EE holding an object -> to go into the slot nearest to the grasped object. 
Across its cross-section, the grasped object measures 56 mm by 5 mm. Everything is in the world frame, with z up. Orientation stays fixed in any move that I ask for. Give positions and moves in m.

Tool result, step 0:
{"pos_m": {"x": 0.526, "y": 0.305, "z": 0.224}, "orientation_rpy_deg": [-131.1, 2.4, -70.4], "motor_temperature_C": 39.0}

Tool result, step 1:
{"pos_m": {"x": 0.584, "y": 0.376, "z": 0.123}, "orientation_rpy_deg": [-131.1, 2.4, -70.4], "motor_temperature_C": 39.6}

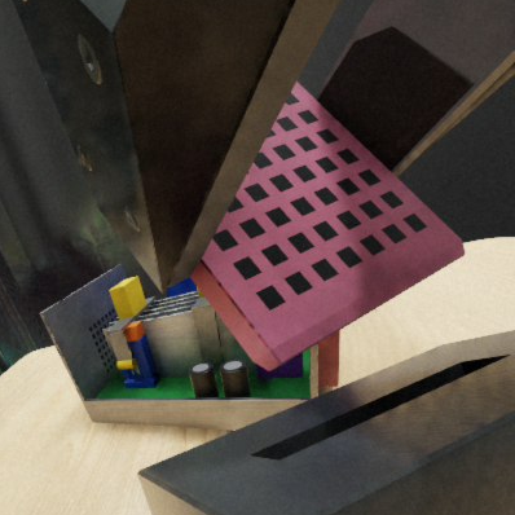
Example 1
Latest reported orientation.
[-131.1, 2.4, -70.4]

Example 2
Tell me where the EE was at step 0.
{"x": 0.526, "y": 0.305, "z": 0.224}
